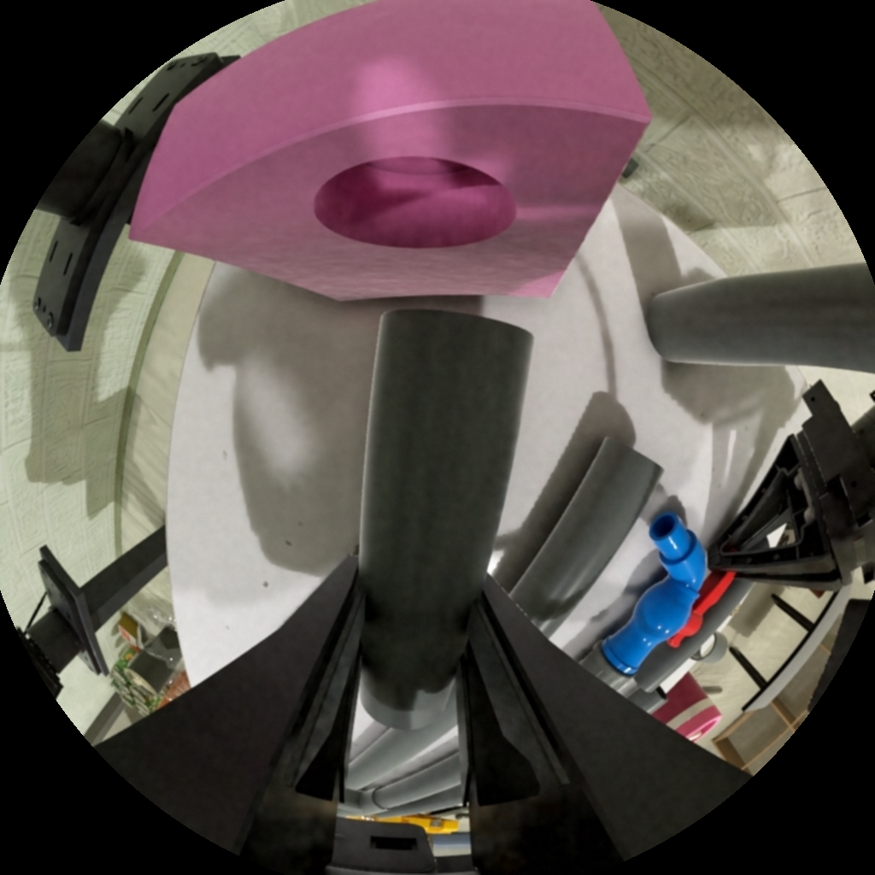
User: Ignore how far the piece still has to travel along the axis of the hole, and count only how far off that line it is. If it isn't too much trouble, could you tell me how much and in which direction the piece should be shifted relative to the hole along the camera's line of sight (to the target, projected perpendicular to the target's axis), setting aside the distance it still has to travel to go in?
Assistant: 9.5 mm toward the camera
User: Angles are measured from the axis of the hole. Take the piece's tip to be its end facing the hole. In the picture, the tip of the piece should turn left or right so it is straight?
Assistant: left
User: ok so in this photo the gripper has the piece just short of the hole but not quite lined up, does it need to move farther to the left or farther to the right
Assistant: farther to the left
